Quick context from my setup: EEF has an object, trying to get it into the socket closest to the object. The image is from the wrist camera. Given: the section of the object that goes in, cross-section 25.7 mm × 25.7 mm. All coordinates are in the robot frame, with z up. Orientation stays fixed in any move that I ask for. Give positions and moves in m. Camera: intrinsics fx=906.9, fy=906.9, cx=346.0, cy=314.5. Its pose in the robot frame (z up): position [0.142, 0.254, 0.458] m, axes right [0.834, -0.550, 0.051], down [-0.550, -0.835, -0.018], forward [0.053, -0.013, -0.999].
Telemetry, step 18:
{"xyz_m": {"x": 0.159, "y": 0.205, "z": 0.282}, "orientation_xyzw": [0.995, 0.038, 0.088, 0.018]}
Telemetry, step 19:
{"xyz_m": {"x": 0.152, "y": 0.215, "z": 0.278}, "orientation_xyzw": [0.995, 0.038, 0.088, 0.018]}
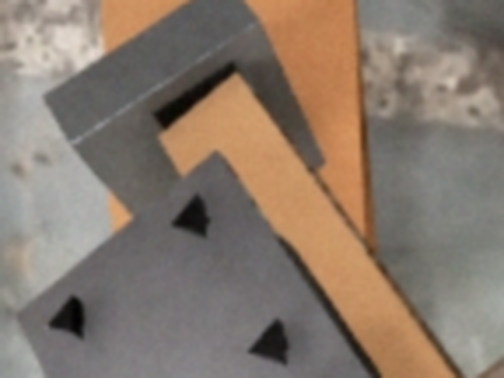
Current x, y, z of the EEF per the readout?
{"x": 0.152, "y": 0.215, "z": 0.278}

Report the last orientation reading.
[0.995, 0.038, 0.088, 0.018]

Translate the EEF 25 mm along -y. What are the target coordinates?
{"x": 0.152, "y": 0.190, "z": 0.278}
